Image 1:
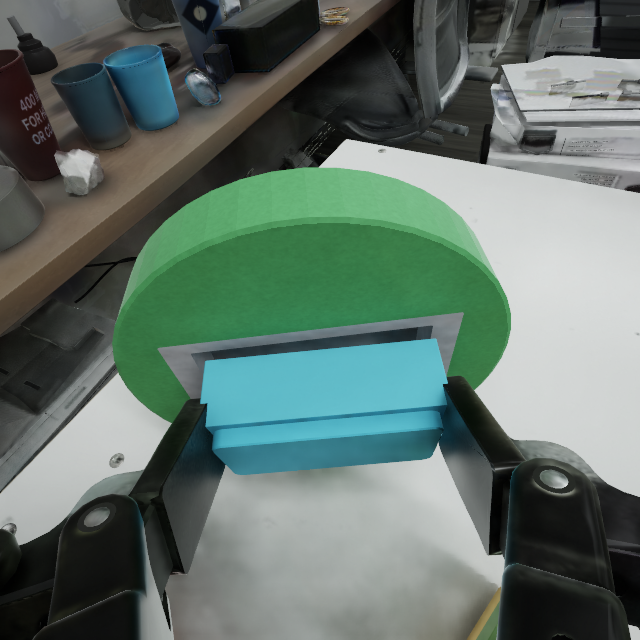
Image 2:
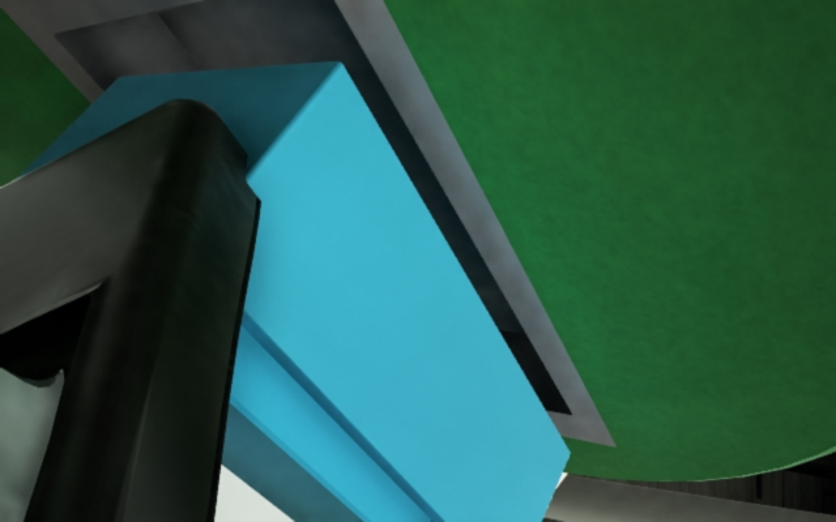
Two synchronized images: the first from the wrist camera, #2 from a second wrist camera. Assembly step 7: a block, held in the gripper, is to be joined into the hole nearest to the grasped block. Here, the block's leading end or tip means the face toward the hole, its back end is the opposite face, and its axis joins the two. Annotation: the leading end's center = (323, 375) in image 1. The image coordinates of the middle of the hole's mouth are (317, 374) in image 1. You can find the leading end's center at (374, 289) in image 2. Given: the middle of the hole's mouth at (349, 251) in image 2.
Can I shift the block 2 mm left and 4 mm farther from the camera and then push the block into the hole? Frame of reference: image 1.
No. Swing the block's back end 5 deg closer to the camera, pivoting on its leading end. Then make that move, and guide it straight in.

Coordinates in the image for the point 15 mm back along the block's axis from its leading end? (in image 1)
(327, 423)

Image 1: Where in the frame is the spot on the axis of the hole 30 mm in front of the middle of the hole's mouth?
(325, 468)

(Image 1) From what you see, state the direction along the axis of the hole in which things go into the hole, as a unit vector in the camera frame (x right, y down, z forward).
[-0.08, -0.77, 0.64]

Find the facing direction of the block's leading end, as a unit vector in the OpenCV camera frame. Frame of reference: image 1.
[-0.06, -0.82, 0.57]

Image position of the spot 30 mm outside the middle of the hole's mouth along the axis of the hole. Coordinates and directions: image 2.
(220, 482)

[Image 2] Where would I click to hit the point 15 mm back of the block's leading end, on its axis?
(305, 397)

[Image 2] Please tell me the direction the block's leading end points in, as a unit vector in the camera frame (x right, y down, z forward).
[0.47, -0.76, 0.45]

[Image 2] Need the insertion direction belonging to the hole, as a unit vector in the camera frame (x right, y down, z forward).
[0.39, -0.78, 0.48]

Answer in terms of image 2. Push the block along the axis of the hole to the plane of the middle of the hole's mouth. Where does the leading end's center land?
(386, 265)

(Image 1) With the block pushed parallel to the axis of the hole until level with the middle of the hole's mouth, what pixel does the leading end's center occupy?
(322, 366)

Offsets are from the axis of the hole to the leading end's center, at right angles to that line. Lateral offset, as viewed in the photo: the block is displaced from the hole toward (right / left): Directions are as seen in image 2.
Right

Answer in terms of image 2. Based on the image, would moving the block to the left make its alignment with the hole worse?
No
